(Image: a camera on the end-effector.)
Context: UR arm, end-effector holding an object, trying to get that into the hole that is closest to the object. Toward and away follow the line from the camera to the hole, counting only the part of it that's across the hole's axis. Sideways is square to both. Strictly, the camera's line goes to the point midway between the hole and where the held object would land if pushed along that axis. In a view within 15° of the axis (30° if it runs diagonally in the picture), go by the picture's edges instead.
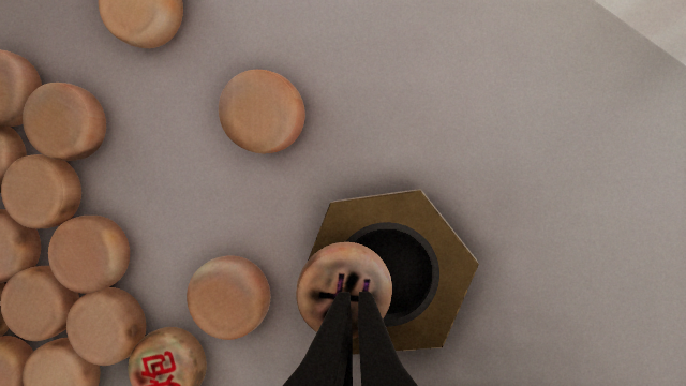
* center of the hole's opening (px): [385, 274]
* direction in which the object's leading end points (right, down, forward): [0.03, -0.14, 0.99]

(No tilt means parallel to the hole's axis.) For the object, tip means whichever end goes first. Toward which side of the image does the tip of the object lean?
Left
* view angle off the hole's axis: 14 degrees
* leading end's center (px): [344, 284]

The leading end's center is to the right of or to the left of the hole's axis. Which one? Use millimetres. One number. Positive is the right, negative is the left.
-9.5

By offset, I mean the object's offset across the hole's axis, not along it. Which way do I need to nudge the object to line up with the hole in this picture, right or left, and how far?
Right, 9.5 mm

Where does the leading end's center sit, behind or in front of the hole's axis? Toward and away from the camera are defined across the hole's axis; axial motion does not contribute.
behind

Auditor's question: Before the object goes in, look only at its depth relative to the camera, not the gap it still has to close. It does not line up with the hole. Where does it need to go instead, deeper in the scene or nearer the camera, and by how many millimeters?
Nearer the camera, 7.0 mm
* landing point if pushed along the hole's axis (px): [348, 278]
